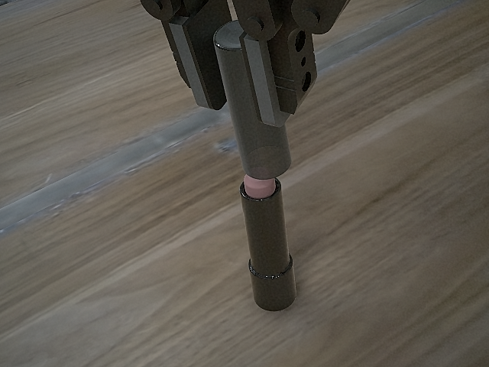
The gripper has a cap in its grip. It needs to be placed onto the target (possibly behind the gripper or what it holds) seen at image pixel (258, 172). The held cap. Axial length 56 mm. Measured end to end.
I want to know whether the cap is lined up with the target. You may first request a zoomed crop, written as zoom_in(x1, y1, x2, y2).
zoom_in(230, 80, 330, 180)
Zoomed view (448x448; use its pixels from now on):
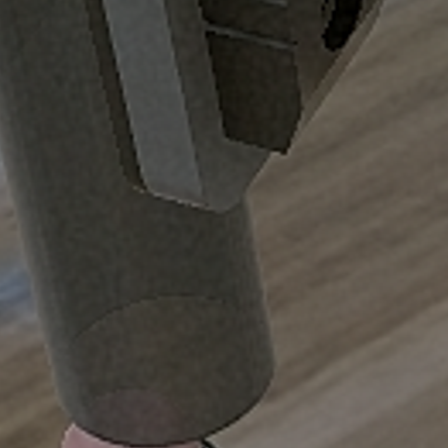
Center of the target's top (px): (126, 416)
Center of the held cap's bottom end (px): (165, 369)
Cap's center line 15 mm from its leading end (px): (137, 232)
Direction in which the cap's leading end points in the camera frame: [0.17, 0.70, 0.69]
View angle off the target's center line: 52°
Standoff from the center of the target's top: 2.7 mm
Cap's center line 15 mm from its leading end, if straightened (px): (146, 221)
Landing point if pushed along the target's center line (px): (168, 395)
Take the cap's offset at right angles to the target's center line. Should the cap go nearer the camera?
Yes
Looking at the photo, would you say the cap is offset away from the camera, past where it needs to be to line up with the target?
Yes
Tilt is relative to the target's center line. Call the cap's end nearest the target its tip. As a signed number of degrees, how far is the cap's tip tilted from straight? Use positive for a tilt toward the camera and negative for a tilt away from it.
-5°
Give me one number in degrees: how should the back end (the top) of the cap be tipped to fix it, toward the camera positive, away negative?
-5°
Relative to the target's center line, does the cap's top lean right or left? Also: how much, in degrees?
Left, 3°
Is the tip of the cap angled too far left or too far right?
Too far right
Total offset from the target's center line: 4.2 mm
